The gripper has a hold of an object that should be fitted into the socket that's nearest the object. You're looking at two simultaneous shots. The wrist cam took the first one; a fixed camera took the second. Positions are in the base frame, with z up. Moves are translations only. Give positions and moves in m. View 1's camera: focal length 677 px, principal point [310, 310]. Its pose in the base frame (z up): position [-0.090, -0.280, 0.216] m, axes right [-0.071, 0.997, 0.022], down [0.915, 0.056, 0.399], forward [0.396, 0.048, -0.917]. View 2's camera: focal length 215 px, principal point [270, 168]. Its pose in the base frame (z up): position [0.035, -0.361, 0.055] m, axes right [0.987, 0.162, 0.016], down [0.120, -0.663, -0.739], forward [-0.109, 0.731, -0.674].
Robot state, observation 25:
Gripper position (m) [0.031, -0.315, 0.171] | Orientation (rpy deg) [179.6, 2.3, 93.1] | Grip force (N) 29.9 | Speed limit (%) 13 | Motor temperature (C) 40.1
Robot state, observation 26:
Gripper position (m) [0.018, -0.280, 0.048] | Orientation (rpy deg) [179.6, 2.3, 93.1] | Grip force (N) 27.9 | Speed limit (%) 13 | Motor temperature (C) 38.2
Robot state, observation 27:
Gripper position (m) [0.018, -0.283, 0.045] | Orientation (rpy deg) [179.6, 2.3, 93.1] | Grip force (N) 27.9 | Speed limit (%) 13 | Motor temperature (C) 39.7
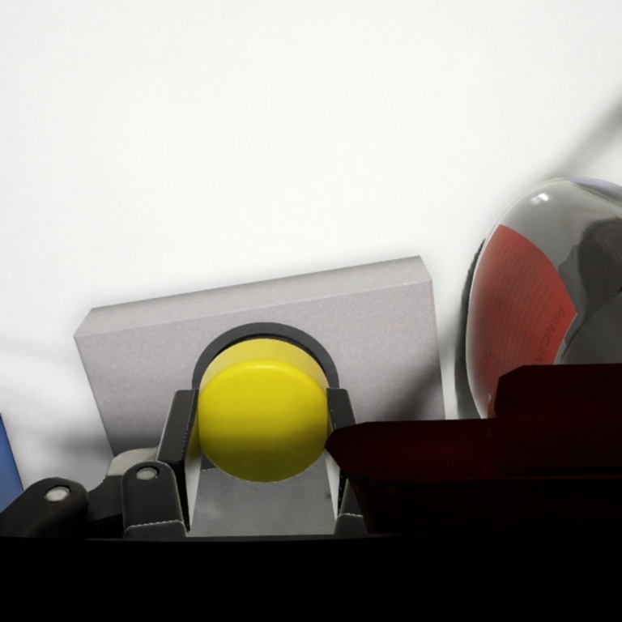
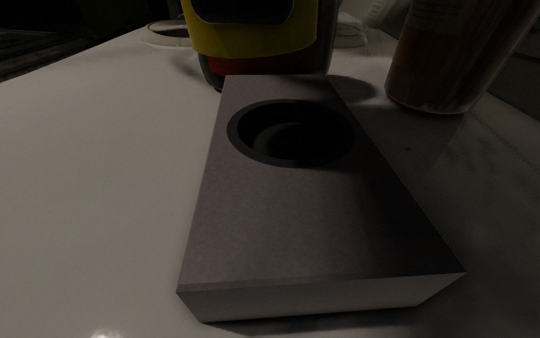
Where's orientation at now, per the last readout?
[179.6, 2.3, 93.1]
